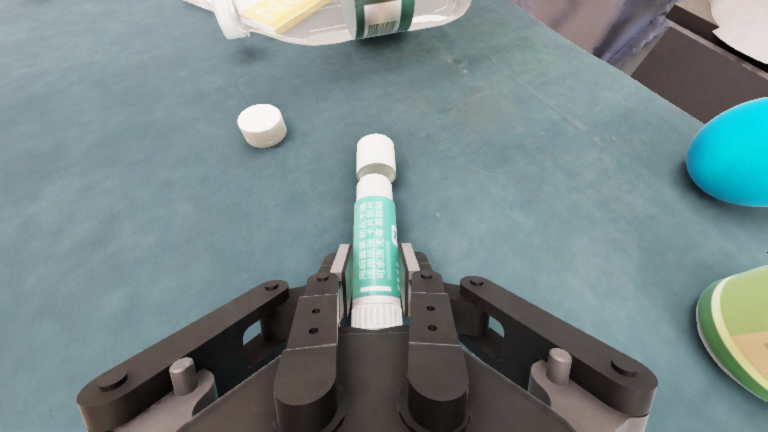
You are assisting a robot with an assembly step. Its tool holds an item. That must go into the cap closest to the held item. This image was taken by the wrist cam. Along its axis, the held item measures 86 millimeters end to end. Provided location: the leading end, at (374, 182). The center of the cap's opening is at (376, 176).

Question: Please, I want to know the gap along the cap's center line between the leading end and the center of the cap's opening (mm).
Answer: 7 mm

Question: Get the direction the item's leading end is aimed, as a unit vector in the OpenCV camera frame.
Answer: [-0.03, -0.88, 0.47]

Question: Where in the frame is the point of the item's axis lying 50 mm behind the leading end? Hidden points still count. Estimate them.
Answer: (375, 259)

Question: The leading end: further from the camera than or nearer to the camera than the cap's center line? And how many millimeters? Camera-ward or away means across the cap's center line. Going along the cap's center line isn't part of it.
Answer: Nearer, 2 mm

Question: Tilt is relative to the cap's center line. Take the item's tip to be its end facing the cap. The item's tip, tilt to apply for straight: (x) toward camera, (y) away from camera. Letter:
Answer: y

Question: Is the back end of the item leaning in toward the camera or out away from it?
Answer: away

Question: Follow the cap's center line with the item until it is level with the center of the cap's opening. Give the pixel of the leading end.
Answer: (374, 174)

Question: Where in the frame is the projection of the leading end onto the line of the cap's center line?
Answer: (376, 184)
